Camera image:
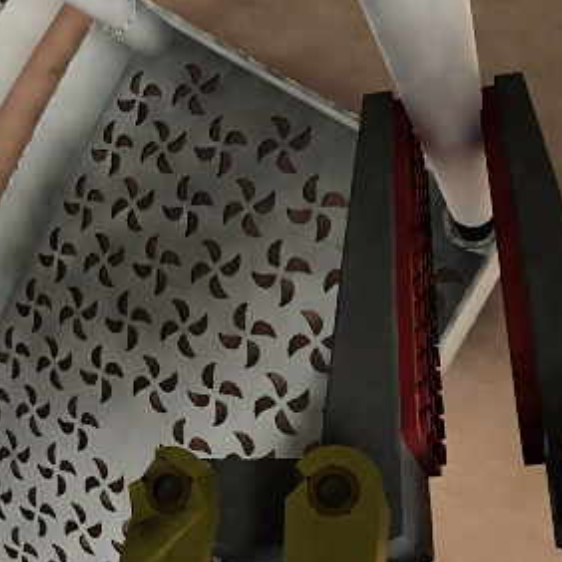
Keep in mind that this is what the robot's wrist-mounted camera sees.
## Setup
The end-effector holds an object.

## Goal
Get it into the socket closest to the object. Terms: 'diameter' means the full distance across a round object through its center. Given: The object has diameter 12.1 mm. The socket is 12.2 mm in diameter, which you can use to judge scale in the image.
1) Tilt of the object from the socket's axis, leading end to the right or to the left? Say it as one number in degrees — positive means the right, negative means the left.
-9

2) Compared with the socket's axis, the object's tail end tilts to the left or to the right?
Right

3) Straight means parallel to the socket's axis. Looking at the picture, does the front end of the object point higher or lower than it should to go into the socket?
lower

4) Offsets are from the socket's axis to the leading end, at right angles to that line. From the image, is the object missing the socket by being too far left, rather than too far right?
No

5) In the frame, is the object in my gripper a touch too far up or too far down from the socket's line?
up

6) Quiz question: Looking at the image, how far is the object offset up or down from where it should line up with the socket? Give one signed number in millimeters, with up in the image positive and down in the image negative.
+3.4 mm
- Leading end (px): [472, 204]
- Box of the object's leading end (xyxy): [449, 181, 495, 227]
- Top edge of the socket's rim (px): [471, 195]
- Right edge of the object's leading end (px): [496, 204]

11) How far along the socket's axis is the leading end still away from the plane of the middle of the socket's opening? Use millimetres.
Unclear when looking along the axis: about 0 to 16 mm. A look from the side would help.
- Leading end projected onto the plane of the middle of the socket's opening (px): [475, 205]
